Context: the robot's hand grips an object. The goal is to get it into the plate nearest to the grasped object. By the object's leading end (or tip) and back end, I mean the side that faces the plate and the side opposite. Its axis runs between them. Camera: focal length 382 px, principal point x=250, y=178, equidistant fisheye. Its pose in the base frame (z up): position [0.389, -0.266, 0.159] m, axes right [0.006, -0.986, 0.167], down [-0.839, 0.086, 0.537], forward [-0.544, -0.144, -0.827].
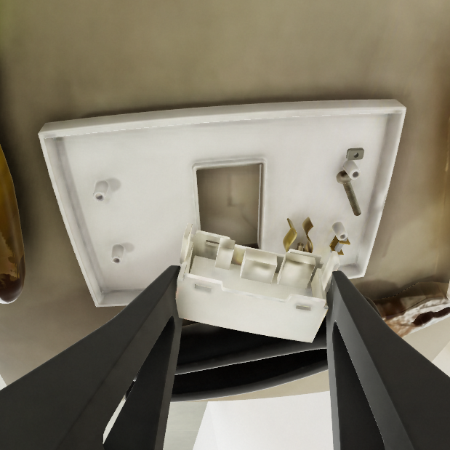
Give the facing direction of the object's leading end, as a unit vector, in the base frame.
[-0.14, -0.22, -0.96]
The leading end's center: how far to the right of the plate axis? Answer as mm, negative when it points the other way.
4
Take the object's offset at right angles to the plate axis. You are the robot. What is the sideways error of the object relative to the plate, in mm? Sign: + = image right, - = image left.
+4 mm
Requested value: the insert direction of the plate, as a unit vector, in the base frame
[0.00, 0.00, -1.00]
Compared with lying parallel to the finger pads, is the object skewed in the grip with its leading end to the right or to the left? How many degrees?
0 degrees
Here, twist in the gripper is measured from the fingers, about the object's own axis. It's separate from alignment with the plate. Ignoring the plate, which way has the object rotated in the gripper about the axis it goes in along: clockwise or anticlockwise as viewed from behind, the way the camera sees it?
clockwise
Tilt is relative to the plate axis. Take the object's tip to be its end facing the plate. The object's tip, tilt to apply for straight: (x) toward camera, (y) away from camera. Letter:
x
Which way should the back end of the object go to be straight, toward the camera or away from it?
Away from the camera, by 10°.
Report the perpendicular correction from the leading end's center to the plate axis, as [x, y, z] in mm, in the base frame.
[-0.3, 3.5, 0.0]
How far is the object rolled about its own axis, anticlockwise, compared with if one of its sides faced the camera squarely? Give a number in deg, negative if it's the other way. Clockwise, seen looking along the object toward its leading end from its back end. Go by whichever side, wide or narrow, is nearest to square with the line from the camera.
-9
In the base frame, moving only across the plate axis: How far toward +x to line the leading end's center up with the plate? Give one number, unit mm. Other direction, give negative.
0
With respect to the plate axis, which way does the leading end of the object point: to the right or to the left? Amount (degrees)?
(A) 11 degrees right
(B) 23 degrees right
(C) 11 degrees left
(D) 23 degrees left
A
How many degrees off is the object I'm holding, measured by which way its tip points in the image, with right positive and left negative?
11°
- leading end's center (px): x=252, y=266
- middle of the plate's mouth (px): x=232, y=222
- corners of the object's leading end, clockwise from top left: x=191, y=227, x=325, y=255, x=307, y=299, x=184, y=275
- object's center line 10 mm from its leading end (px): x=251, y=286
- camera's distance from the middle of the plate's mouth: 13.9 cm
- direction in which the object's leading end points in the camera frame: [0.06, -0.42, 0.91]
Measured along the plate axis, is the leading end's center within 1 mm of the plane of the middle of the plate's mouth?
no
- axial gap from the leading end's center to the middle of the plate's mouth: 23 mm
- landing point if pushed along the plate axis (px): x=241, y=221
